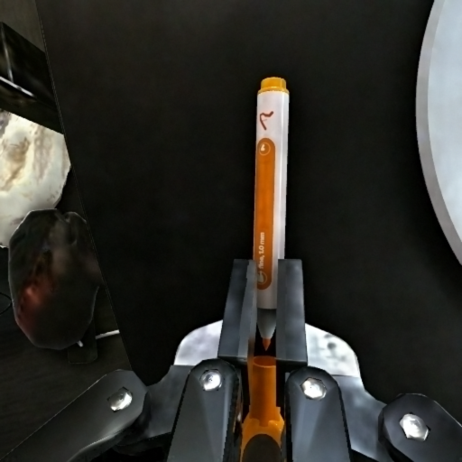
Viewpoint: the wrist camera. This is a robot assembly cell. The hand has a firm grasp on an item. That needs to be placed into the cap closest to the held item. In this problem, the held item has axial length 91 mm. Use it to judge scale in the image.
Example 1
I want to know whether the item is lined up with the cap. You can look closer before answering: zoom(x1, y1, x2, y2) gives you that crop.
zoom(210, 280, 330, 400)
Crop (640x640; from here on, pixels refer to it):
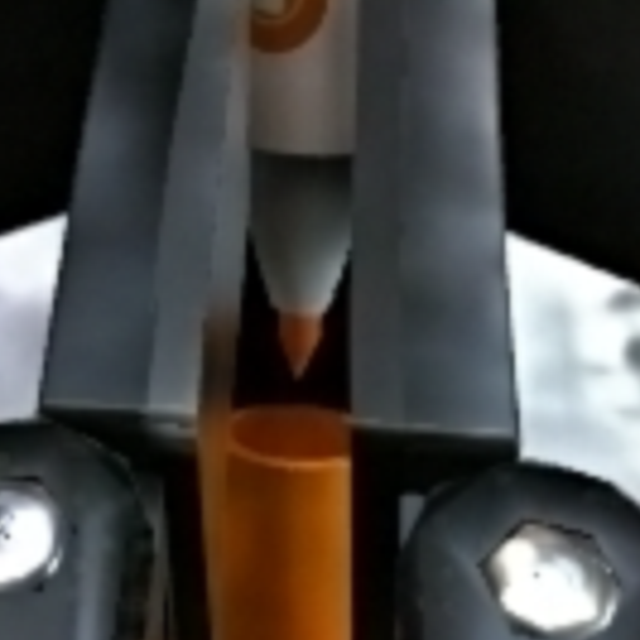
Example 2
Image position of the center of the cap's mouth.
(295, 433)
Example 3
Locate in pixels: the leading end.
(297, 382)
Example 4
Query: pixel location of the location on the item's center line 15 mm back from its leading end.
(303, 150)
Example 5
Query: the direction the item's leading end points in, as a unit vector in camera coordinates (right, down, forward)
[-0.02, 1.00, 0.04]
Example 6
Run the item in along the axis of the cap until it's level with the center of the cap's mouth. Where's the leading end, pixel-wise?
(296, 420)
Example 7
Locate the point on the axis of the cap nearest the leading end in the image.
(296, 395)
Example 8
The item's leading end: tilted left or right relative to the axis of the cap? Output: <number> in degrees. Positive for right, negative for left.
0
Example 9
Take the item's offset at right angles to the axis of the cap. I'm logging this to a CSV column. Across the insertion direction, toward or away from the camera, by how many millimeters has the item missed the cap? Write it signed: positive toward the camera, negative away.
-2
